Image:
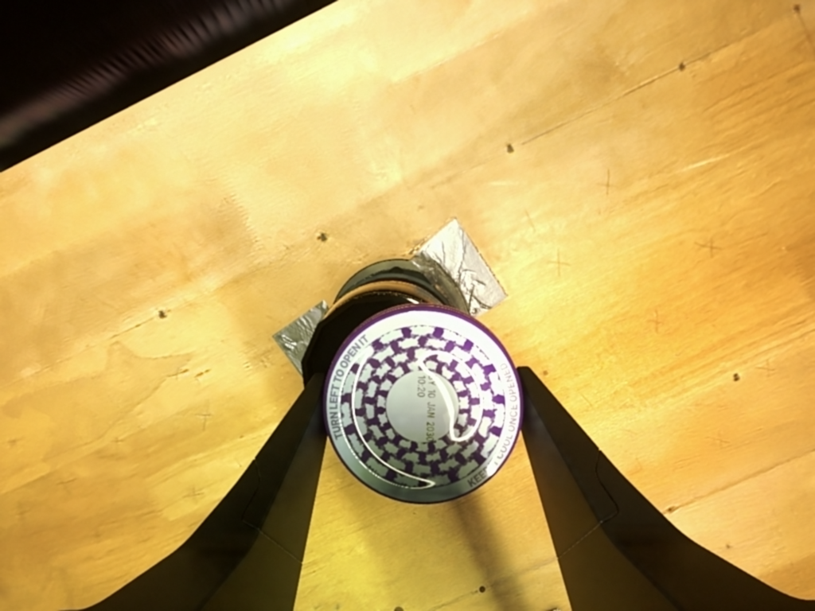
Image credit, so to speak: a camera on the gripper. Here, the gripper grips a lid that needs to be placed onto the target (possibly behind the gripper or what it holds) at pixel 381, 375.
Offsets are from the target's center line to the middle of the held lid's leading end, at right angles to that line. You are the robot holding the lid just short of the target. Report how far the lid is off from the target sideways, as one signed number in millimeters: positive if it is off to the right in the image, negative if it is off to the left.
+15.6 mm
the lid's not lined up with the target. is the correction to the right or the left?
to the left
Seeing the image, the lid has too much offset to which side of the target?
The right
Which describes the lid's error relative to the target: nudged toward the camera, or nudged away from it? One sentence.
It's nudged away from the camera.
